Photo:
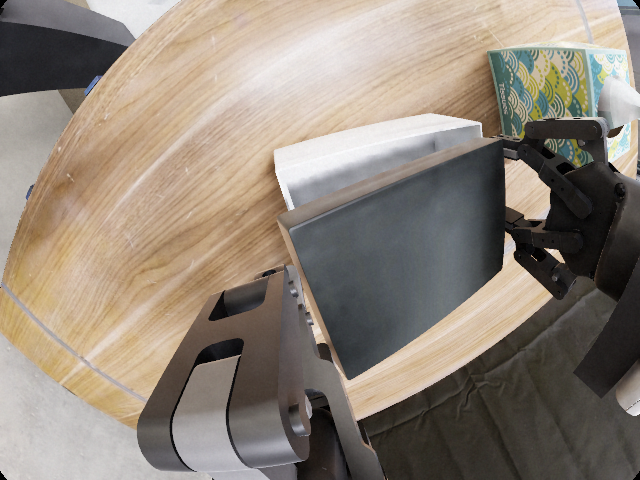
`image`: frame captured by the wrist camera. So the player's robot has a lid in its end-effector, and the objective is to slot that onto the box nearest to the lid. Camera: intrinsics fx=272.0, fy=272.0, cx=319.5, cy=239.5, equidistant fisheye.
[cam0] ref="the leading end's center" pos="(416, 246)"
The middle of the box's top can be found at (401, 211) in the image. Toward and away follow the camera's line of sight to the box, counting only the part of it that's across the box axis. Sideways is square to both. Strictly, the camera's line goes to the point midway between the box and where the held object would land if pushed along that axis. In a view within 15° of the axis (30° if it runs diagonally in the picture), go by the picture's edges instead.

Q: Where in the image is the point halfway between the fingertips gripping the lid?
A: (296, 321)
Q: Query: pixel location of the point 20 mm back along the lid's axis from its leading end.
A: (437, 256)
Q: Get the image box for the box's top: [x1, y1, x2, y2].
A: [274, 121, 481, 297]
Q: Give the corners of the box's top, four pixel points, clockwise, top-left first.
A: (274, 170), (481, 121), (480, 242), (317, 297)
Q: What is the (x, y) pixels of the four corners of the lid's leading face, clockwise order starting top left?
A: (274, 216), (478, 136), (484, 261), (333, 361)
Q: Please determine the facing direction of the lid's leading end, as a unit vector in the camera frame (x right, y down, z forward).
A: [-0.39, -0.31, 0.87]
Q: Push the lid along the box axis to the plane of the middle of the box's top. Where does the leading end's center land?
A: (399, 226)
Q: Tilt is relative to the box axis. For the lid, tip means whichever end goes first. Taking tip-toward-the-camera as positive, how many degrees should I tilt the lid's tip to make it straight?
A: -4.6 degrees
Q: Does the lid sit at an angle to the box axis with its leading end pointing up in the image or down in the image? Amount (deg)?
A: down, 16.0 degrees
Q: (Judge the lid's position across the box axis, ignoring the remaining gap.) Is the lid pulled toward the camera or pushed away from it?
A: pushed
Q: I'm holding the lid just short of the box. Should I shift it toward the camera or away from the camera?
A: I should shift it toward the camera.
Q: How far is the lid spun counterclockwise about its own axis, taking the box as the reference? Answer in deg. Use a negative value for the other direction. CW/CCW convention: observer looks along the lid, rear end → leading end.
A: 0.9
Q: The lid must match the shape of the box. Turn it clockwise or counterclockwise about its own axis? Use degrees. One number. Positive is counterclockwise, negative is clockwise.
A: -0.9
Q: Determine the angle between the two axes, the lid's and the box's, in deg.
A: 16.7 degrees
